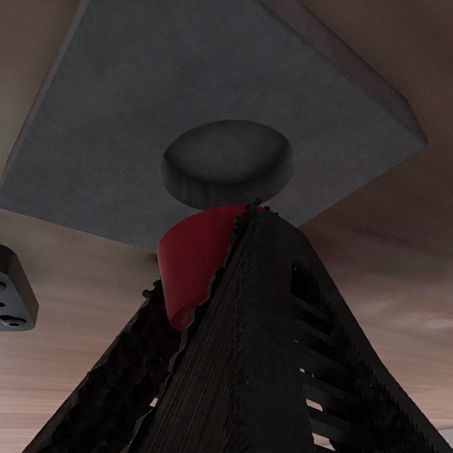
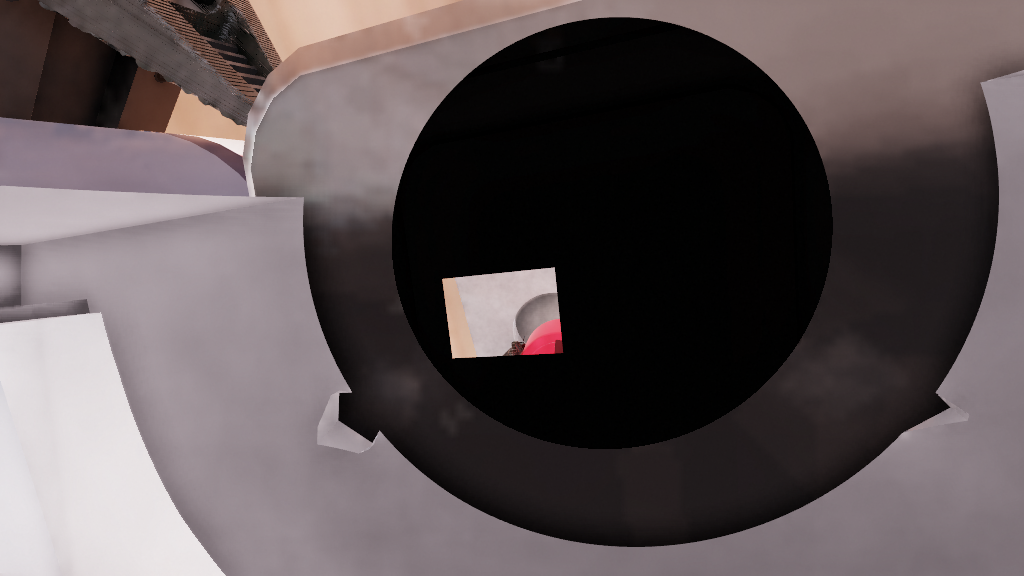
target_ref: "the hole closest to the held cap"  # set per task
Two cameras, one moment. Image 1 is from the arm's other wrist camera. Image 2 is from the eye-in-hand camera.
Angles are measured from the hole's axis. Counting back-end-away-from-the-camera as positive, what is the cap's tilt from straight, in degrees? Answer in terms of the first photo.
4 degrees

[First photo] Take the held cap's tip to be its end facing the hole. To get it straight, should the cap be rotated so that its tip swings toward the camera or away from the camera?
Away from the camera

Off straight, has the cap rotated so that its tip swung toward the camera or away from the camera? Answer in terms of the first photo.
Toward the camera

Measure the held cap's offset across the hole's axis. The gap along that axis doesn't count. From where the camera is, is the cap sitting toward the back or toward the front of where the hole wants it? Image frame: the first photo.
back

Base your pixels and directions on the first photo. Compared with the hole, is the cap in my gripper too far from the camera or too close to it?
It's too far from the camera.

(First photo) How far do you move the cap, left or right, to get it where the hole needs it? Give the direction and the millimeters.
4 mm right

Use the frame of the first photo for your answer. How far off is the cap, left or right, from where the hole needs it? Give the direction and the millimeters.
4 mm left

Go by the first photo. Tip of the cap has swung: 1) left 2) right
1

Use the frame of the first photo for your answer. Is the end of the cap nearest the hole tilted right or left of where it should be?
left
